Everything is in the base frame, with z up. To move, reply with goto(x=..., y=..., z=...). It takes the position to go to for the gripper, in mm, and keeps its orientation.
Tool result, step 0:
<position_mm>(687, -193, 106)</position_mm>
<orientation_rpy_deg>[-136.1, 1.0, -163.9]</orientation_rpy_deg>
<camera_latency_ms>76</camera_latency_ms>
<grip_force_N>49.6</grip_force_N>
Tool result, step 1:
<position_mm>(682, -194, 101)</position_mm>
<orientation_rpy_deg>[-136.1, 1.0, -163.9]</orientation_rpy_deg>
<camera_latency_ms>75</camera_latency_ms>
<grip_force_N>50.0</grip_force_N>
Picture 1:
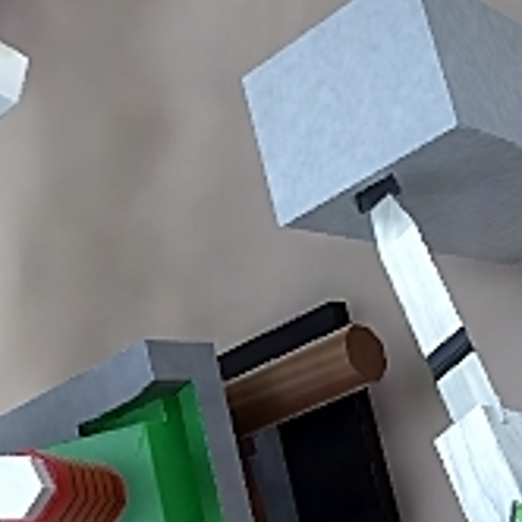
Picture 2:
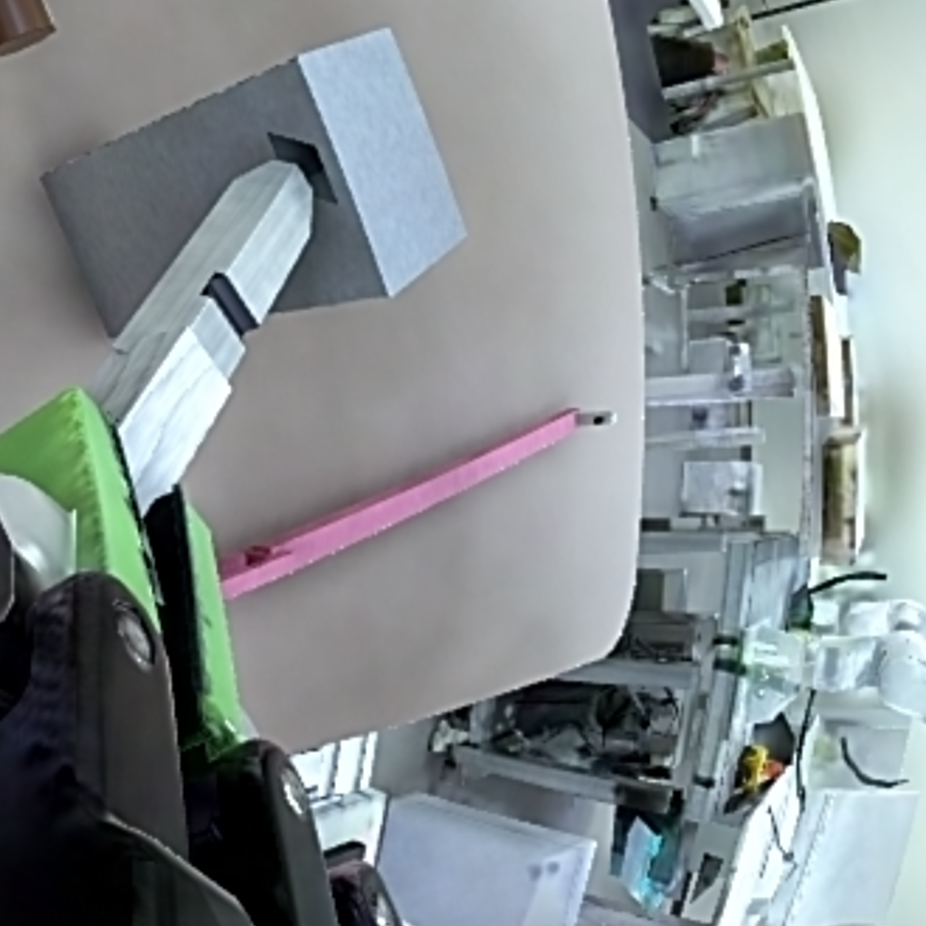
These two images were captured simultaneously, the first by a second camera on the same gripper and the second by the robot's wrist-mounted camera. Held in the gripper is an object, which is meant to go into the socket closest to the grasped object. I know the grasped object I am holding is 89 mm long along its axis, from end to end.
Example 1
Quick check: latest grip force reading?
50.0 N
